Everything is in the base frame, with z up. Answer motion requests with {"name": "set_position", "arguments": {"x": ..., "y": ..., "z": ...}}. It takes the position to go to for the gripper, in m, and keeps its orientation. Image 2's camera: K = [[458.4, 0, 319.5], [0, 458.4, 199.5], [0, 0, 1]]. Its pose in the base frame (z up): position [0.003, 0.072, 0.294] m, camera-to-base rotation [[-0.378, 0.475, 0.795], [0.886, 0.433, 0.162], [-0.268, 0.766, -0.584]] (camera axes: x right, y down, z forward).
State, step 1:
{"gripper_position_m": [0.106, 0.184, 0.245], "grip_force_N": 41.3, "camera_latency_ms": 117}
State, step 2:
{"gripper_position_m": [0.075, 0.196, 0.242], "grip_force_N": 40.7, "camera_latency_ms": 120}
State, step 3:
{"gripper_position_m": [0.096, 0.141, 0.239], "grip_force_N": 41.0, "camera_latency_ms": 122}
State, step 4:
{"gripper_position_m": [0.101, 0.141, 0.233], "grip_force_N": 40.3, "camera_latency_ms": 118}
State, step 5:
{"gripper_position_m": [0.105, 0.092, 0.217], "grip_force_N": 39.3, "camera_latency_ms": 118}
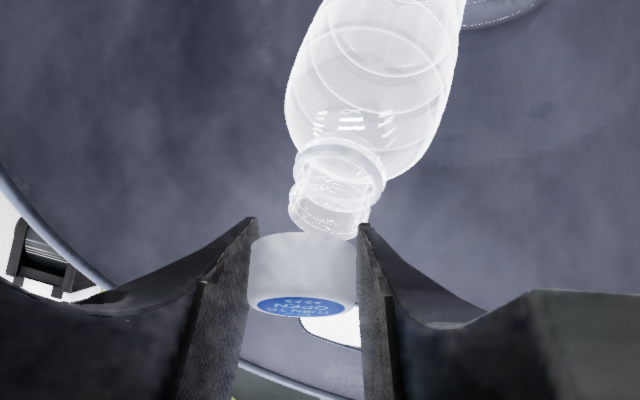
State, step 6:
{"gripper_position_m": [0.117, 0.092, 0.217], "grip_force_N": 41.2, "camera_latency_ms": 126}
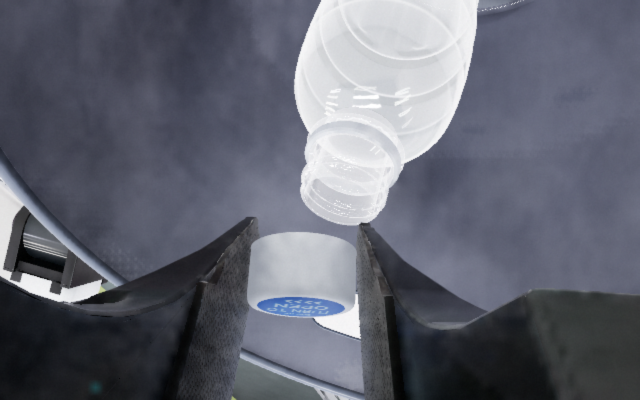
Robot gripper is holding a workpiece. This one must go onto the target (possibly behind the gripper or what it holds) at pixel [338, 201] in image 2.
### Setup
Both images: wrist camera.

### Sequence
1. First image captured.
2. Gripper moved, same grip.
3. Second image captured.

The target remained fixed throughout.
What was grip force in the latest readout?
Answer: 41.2 N
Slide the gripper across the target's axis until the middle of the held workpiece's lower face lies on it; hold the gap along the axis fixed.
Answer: {"name": "set_position", "arguments": {"x": 0.109, "y": 0.096, "z": 0.217}}
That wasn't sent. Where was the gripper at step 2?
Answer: [0.075, 0.196, 0.242]
